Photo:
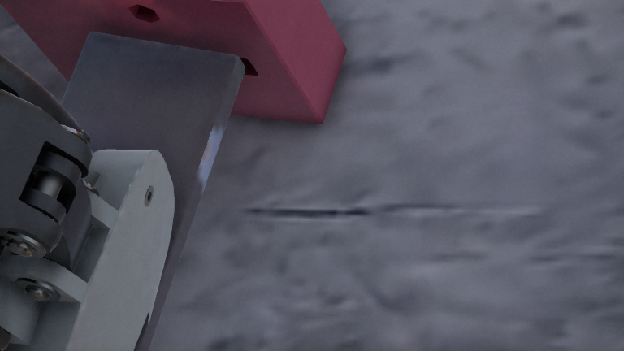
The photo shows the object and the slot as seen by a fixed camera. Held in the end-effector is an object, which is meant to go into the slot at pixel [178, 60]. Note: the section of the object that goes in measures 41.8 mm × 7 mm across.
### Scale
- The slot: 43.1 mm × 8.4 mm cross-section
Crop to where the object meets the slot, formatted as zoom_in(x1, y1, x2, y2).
zoom_in(0, 0, 320, 320)
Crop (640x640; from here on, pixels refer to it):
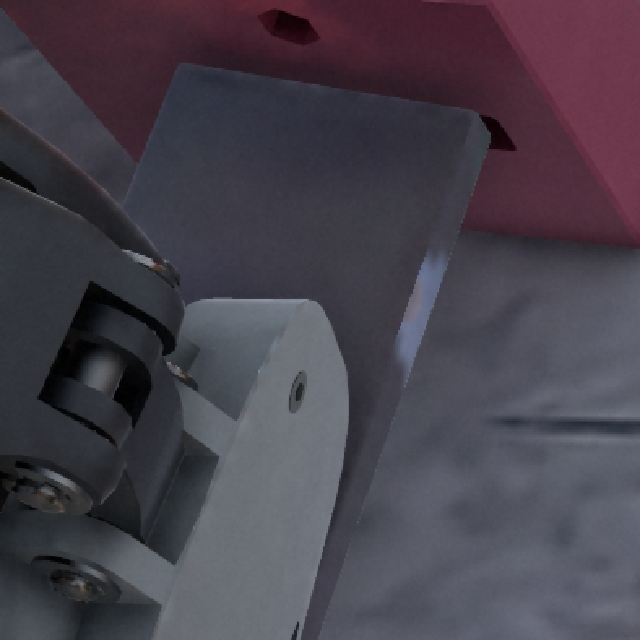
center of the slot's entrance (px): (357, 120)
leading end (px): (335, 93)
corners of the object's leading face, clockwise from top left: (178, 57), (479, 100), (495, 130), (198, 86)
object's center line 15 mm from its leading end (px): (295, 198)
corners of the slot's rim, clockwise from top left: (200, 90), (496, 117), (519, 152), (227, 124)
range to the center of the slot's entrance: 39.1 cm
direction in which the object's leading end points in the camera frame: [0.29, -0.88, 0.37]
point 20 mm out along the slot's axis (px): (307, 256)
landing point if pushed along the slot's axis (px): (343, 72)

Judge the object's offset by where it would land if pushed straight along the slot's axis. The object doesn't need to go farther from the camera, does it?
Yes, it does.

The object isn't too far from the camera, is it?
No, it isn't.

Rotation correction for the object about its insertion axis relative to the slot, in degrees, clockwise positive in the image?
-5

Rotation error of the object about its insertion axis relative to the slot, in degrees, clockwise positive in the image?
+5
